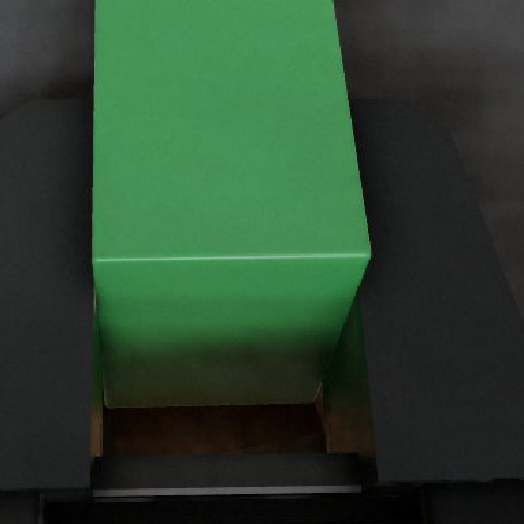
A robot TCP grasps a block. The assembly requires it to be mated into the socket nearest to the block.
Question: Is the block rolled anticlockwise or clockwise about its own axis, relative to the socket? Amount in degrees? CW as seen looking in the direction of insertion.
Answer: Clockwise, 11.2°
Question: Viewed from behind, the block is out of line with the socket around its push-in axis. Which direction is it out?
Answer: Clockwise
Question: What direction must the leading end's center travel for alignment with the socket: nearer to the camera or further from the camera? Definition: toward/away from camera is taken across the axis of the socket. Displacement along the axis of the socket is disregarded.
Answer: Nearer
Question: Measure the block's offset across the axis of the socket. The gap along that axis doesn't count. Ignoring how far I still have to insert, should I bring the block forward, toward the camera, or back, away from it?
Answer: I should bring it forward.
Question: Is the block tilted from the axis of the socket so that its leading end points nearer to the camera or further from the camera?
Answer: Further
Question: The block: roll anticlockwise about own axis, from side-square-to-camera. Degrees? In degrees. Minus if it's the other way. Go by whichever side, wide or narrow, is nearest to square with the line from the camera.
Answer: 7.9
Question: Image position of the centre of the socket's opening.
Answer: (200, 306)
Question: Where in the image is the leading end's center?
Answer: (203, 266)
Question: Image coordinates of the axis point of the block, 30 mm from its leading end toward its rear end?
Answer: (216, 138)
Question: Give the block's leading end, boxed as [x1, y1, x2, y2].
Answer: [105, 145, 315, 409]
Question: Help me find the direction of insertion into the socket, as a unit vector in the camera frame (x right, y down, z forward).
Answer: [-0.05, 0.67, 0.74]
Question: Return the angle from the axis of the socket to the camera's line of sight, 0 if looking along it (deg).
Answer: 33.3°
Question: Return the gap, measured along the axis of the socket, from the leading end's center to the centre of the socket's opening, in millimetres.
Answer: 5.7 mm
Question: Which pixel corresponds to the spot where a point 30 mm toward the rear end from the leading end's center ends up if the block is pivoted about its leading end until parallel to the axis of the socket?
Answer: (219, 108)
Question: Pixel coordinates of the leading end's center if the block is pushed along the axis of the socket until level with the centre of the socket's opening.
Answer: (201, 291)
